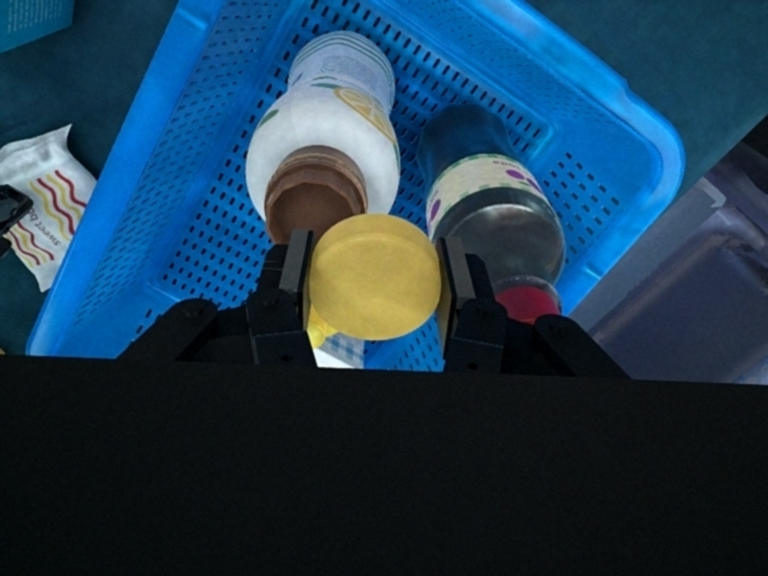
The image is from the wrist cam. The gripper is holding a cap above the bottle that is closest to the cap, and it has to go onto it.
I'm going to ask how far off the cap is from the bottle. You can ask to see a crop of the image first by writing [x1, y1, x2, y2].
[210, 80, 560, 430]
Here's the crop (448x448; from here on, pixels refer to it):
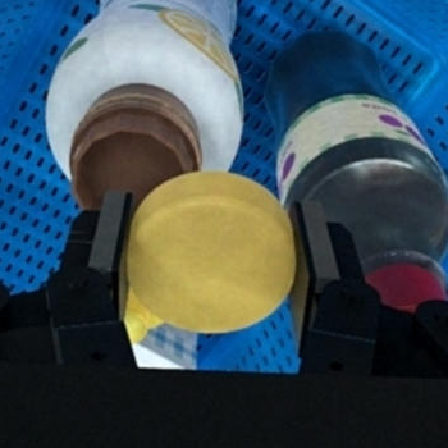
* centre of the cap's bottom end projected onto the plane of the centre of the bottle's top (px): (212, 182)
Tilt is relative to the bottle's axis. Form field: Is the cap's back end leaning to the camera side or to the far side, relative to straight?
The back end leans 7° to the far side.
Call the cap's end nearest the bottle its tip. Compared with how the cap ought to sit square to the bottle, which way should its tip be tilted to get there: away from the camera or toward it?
Away from the camera
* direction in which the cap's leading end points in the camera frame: [0.00, -0.60, 0.80]
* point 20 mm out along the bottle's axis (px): (124, 215)
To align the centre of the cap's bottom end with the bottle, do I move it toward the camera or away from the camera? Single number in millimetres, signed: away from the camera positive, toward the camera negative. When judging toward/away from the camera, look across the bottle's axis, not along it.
3.4
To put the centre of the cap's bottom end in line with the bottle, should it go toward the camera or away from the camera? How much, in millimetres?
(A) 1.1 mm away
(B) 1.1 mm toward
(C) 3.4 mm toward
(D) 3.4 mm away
D
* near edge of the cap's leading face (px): (222, 168)
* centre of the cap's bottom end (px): (211, 238)
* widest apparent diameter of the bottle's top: 122 px
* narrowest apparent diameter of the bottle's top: 109 px
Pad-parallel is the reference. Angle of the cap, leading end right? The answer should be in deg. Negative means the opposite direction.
1
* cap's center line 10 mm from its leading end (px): (211, 262)
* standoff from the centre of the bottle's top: 33.3 mm
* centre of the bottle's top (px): (130, 183)
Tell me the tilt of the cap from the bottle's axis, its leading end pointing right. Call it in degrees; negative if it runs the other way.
-1
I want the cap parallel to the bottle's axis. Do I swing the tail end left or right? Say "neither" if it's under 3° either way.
neither
